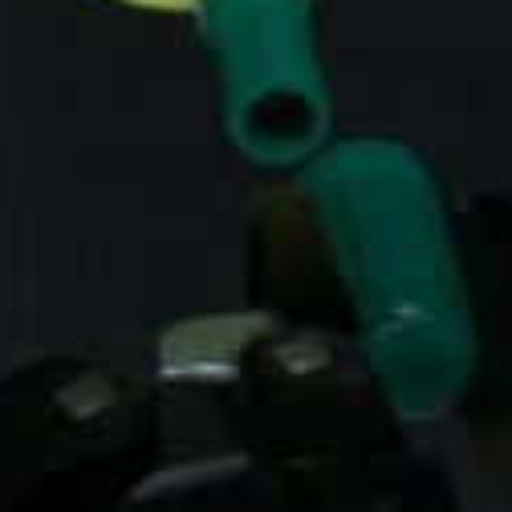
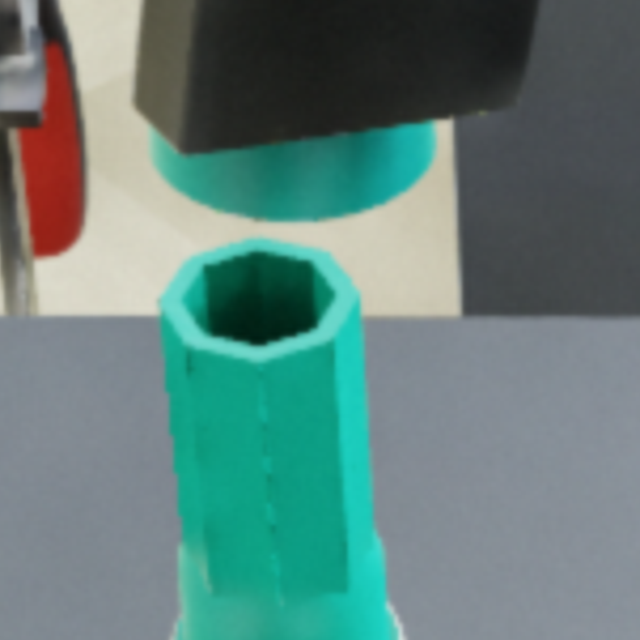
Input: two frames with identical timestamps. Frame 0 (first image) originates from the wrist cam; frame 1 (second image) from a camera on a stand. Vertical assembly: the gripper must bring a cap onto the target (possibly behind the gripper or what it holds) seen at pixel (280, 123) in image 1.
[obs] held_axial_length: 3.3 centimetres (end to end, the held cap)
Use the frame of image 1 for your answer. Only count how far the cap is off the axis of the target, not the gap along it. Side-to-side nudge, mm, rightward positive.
-6.9 mm
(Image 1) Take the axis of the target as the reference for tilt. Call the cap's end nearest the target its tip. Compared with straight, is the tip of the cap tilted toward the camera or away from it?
The tip is tilted 4° away from the camera.
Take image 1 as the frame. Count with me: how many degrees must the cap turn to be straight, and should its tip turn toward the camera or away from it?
4 degrees, toward the camera.
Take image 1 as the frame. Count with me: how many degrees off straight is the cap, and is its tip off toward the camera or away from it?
4 degrees, away from the camera.
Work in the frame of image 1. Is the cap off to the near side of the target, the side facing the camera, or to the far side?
far
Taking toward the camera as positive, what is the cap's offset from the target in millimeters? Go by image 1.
-2.9 mm
